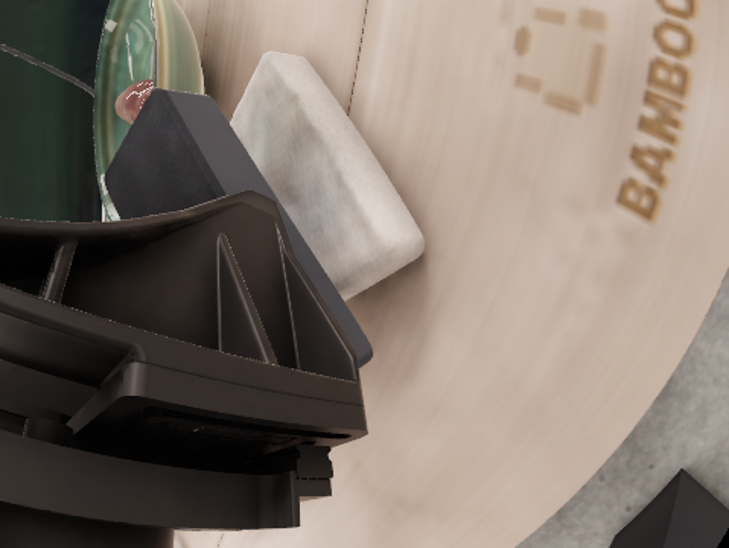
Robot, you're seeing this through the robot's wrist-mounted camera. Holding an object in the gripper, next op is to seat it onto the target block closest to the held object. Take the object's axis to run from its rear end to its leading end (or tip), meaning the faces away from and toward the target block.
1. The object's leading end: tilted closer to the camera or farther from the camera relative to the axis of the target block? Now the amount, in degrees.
farther, 16°

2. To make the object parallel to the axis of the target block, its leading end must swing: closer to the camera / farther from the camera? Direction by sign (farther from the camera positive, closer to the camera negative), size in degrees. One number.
-16

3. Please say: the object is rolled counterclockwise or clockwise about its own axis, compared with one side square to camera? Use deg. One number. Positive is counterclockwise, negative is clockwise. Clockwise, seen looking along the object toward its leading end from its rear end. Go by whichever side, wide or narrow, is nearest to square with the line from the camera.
27

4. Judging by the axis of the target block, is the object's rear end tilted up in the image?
no

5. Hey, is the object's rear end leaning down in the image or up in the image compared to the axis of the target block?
down

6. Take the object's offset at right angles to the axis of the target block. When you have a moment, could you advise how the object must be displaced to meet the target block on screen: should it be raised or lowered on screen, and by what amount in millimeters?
Raised, 23.6 mm

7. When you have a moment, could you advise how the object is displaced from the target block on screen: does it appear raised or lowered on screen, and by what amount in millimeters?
Lowered, 23.6 mm

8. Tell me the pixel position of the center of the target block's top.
[279, 185]

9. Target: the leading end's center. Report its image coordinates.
[240, 246]

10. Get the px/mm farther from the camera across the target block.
1.4

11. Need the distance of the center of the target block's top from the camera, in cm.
16.8 cm

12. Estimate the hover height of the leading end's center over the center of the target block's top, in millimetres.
18.8 mm

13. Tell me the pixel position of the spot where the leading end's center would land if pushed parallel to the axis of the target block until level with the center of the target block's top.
[279, 242]
